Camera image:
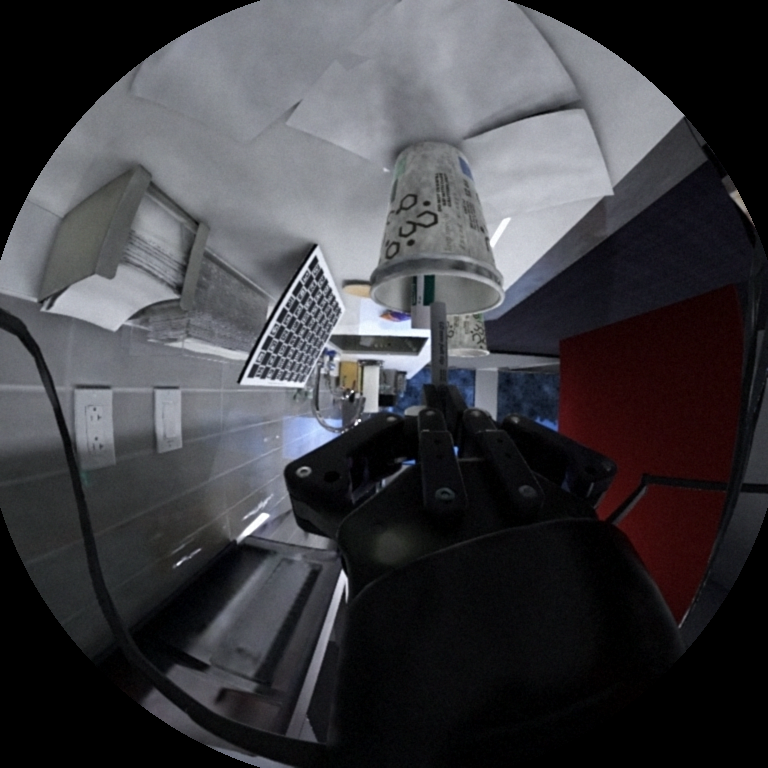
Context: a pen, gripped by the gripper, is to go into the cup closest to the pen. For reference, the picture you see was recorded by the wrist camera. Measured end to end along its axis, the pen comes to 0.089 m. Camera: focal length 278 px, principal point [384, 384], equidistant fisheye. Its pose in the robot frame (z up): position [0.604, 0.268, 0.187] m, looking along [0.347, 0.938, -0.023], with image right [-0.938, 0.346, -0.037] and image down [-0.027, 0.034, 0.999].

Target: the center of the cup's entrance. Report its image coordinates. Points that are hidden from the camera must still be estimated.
[437, 299]
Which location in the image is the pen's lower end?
[437, 305]
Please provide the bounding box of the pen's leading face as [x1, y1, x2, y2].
[429, 301, 446, 308]
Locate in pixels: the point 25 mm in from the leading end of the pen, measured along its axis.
[438, 340]
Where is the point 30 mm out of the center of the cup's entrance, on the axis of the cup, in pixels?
[436, 343]
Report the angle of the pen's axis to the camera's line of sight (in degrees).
63.5
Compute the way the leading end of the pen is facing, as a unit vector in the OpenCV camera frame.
[0.04, -0.98, 0.18]
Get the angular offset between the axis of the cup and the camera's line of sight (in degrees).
71.0
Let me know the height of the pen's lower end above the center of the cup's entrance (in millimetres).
4.3
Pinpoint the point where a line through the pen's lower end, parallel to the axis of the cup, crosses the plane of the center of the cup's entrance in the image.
[437, 299]
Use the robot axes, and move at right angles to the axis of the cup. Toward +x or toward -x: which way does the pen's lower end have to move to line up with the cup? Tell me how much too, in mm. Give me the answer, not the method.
0.5 mm +x
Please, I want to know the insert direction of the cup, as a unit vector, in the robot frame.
[0.00, 0.00, -1.00]
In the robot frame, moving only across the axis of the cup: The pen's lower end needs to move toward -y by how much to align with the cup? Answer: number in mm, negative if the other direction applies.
0.3
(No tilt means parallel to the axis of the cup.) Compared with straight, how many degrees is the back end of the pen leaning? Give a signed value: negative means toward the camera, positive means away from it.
-8.7°
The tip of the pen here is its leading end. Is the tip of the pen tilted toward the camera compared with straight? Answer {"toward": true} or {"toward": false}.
{"toward": false}
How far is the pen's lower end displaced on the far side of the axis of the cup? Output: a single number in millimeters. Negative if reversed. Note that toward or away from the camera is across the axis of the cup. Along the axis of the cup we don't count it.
0.2
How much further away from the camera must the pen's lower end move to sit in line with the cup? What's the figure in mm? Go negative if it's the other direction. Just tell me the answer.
-0.2
